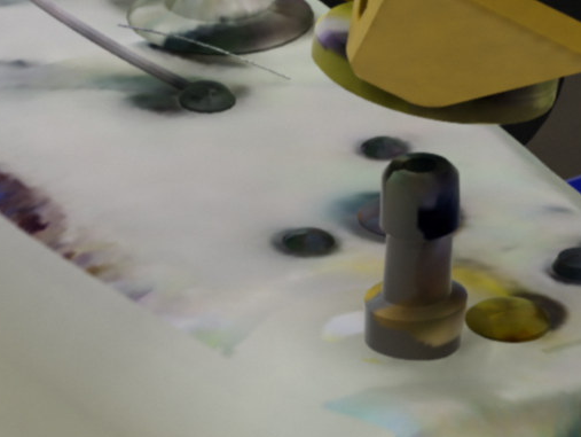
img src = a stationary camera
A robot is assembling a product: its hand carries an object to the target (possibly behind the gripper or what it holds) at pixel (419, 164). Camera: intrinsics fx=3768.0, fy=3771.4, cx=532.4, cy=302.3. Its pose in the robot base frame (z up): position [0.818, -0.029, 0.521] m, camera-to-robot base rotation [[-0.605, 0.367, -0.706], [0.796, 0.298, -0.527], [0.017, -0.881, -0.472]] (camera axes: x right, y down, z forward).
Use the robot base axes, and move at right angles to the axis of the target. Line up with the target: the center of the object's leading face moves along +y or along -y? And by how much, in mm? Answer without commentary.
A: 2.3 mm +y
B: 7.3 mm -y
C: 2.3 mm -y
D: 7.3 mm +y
C

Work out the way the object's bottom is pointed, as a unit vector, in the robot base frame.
[0.14, -0.11, -0.98]

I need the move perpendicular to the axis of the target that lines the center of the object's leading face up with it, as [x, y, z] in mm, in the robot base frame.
[0.2, -2.3, 0.0]

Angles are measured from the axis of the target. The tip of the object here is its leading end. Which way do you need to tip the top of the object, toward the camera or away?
toward

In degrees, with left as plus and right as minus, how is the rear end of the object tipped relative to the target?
-10.0°

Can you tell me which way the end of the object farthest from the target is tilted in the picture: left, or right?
Right

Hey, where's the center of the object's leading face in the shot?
(432, 76)

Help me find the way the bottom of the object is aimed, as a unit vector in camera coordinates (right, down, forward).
[-0.19, 0.88, 0.43]

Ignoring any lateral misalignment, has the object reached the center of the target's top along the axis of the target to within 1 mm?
no

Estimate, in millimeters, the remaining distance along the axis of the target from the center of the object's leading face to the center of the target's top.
15.3 mm

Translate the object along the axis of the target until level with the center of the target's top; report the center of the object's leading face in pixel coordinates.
(432, 168)

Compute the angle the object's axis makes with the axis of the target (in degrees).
10.2 deg
